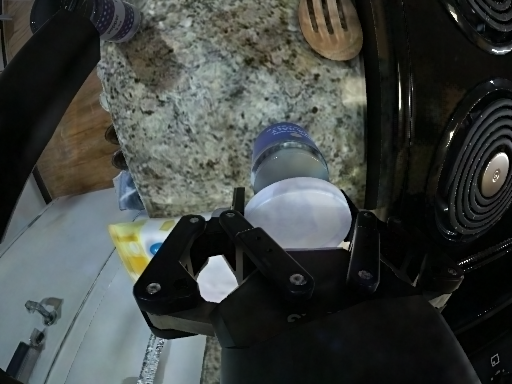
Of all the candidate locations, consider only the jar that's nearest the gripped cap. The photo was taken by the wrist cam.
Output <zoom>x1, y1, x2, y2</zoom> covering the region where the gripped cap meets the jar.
<zoom>200, 130, 380, 310</zoom>
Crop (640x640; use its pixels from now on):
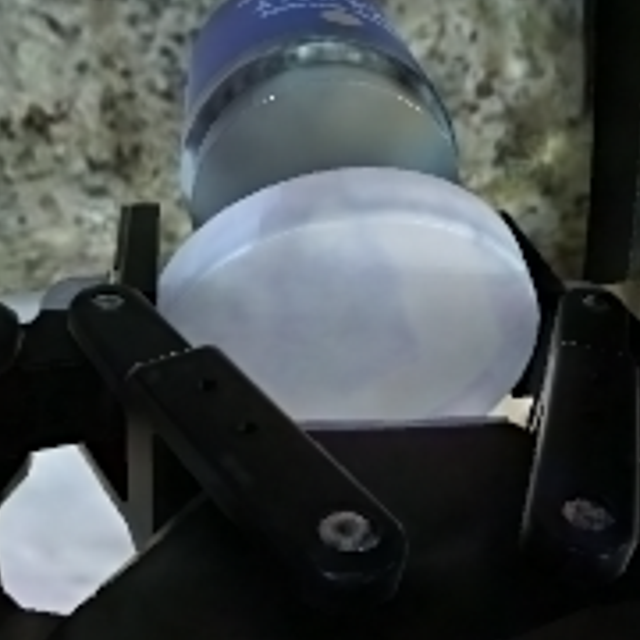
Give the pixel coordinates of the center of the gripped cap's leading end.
(339, 321)
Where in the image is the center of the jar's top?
(328, 209)
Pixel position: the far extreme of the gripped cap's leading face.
(365, 429)
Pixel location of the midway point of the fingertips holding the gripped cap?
(311, 240)
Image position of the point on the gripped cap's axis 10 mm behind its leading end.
(348, 364)
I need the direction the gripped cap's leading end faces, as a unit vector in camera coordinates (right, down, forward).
[-0.02, -0.63, 0.77]
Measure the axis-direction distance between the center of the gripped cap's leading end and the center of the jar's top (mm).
39
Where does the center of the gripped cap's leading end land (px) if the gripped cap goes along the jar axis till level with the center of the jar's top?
(315, 212)
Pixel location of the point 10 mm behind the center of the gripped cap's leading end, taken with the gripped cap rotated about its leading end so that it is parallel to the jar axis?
(347, 357)
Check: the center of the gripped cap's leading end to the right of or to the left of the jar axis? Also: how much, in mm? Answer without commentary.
3 mm left
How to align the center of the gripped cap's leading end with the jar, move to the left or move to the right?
right
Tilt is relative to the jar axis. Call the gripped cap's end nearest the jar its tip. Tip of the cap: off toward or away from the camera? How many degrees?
Toward, 10°
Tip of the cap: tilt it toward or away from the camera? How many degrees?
Away, 10°
